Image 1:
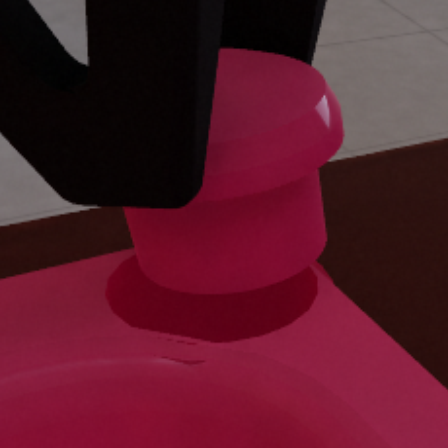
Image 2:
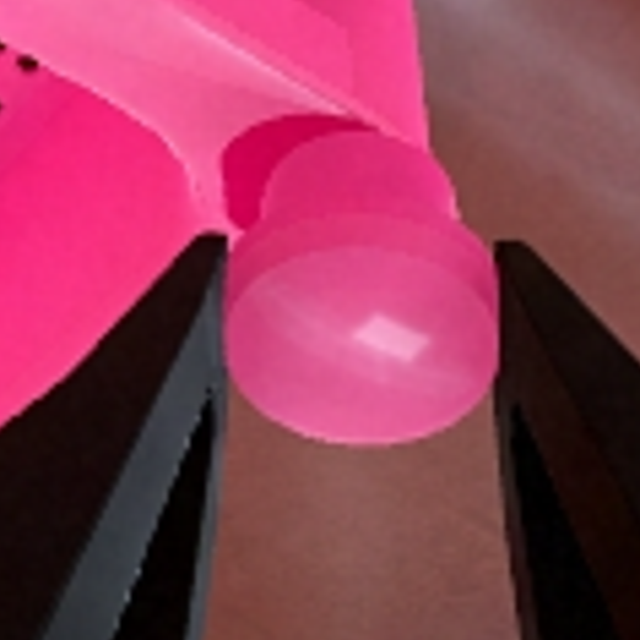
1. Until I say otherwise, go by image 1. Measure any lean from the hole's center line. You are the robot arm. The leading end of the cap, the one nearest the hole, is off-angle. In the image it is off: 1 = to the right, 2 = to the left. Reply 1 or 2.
1
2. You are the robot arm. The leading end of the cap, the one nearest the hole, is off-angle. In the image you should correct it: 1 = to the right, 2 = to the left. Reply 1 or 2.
2
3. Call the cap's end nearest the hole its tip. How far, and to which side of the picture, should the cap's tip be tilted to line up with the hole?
7° to the left
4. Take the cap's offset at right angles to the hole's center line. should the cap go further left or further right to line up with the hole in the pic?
further left
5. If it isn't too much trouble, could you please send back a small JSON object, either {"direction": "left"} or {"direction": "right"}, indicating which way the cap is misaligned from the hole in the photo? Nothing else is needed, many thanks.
{"direction": "right"}
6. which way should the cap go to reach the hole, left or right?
left
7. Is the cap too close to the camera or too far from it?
Too far
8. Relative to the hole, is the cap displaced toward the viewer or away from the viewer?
Away from the viewer
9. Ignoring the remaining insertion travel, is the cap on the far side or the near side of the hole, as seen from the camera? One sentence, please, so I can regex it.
It is on the far side.
